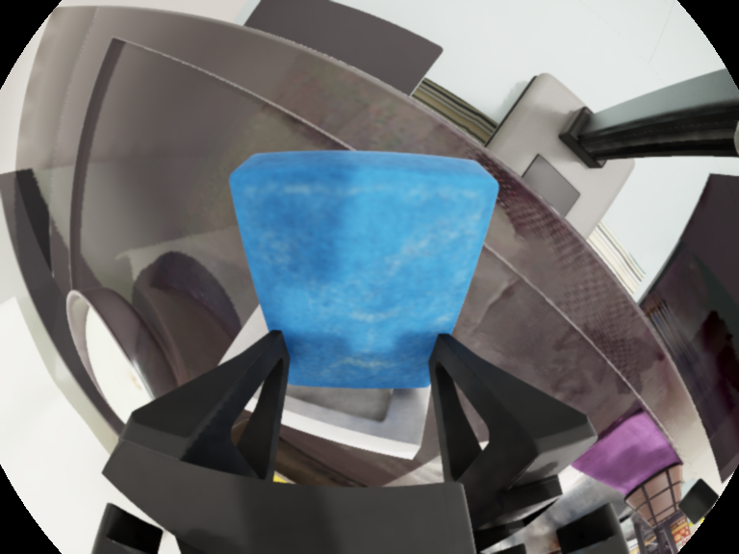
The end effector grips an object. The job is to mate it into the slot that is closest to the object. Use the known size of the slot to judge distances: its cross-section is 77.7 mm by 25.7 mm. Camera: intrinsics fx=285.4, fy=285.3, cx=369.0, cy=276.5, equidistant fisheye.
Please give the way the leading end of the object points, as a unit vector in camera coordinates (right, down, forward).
[-0.04, 0.76, 0.65]
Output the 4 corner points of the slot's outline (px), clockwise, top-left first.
x=268, y=347, x=395, y=380, x=384, y=423, x=248, y=381
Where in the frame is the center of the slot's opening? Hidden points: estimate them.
x=319, y=383
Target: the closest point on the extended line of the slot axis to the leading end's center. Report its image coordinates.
x=317, y=376
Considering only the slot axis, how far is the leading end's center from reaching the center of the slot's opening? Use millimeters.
7 mm
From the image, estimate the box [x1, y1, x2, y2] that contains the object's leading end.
[287, 353, 429, 388]
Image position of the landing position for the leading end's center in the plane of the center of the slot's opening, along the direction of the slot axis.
x=358, y=379
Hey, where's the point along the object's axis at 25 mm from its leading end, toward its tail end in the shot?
x=359, y=344
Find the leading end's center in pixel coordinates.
x=358, y=372
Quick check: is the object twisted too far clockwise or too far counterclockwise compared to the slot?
counterclockwise
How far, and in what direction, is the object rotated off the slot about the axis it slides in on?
15.1 degrees counterclockwise
